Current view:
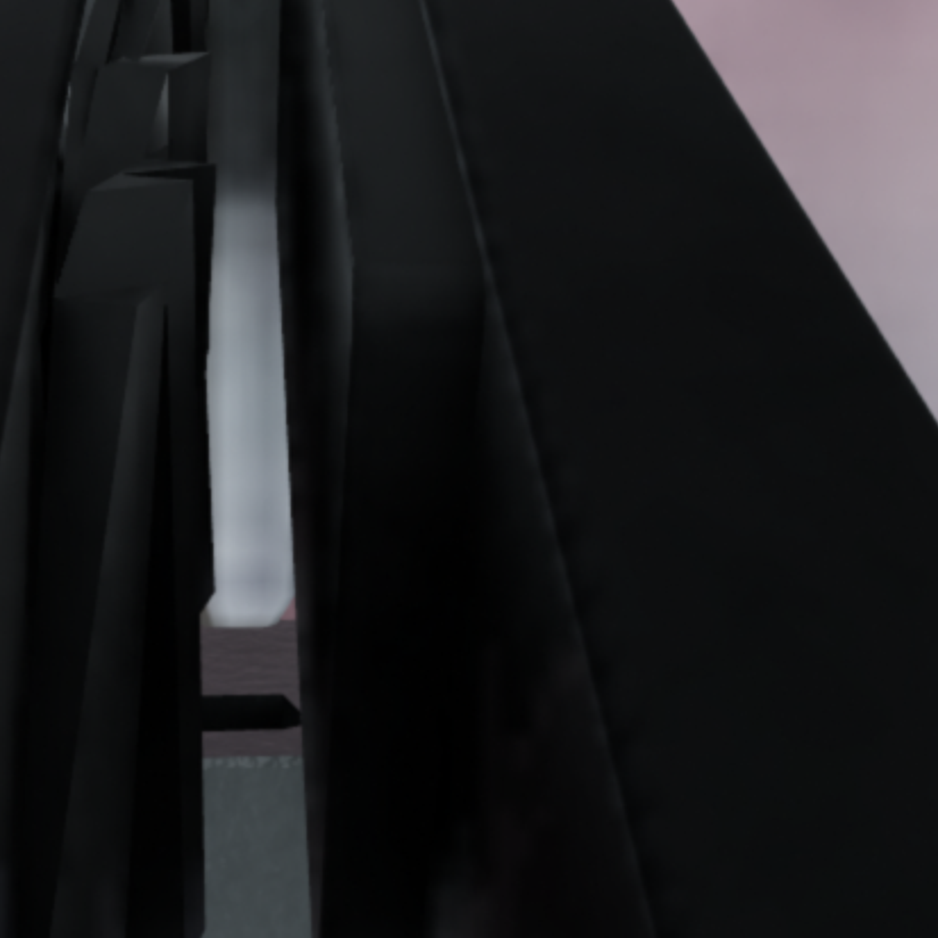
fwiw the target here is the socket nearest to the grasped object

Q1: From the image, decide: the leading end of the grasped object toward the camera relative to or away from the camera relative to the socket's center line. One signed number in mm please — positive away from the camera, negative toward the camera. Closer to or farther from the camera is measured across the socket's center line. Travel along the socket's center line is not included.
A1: 0
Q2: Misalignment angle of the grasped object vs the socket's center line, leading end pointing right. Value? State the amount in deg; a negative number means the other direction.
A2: -1
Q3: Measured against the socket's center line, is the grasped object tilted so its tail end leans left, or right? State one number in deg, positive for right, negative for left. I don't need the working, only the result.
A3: 1
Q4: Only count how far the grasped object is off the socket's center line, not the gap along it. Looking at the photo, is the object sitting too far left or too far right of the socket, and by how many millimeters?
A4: Too far right, 1 mm
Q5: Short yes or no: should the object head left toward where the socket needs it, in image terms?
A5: Yes
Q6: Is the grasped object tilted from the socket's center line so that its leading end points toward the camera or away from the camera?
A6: away
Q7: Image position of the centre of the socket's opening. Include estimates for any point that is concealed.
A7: (224,712)
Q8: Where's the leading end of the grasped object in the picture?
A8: (234,609)
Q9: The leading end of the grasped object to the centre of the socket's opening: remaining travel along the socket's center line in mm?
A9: 6 mm
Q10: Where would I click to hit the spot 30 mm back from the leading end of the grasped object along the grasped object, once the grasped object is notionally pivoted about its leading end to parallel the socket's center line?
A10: (229,124)
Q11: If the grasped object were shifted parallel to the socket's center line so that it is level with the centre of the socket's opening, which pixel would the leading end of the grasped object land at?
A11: (235,710)
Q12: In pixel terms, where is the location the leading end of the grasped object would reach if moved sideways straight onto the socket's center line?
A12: (223,611)
